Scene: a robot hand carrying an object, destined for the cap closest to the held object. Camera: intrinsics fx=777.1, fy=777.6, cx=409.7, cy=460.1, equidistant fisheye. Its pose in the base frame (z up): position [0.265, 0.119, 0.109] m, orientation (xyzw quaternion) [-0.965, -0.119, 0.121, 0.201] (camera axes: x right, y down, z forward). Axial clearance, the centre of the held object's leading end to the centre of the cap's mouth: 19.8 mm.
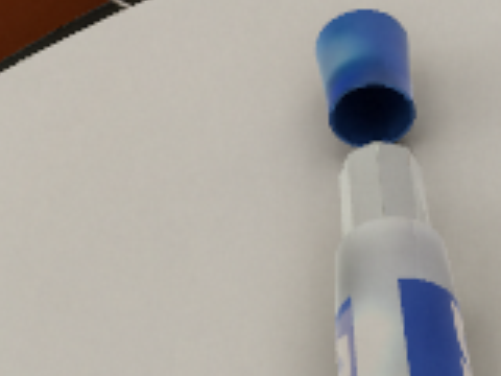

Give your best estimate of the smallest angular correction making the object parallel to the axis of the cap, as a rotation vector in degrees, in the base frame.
[2, 1, 1]

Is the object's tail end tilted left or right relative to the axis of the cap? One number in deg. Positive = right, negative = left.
-1.0

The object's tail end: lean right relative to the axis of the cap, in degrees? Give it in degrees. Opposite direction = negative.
-1.0

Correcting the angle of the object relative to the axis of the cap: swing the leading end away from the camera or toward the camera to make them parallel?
Toward

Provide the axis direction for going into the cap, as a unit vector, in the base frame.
[-0.40, 0.92, 0.00]

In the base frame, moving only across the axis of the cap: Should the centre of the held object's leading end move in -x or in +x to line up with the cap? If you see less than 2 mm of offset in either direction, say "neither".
neither

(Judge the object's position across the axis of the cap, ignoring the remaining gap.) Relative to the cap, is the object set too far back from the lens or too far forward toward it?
Too far forward toward the lens, 4.0 mm.

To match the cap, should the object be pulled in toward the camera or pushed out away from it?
Pushed out

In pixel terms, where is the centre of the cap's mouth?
(372, 116)

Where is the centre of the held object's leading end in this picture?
(380, 172)

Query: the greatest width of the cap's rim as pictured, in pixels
79

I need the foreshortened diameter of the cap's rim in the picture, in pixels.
59

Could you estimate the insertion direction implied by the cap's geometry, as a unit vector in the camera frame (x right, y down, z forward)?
[-0.12, -0.89, 0.44]

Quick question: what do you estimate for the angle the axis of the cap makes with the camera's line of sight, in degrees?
38.5

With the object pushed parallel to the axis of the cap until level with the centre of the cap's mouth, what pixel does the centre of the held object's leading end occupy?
(369, 99)

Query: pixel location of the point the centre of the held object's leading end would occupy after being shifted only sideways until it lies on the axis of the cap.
(382, 189)

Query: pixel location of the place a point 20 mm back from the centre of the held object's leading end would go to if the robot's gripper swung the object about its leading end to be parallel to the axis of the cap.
(393, 265)
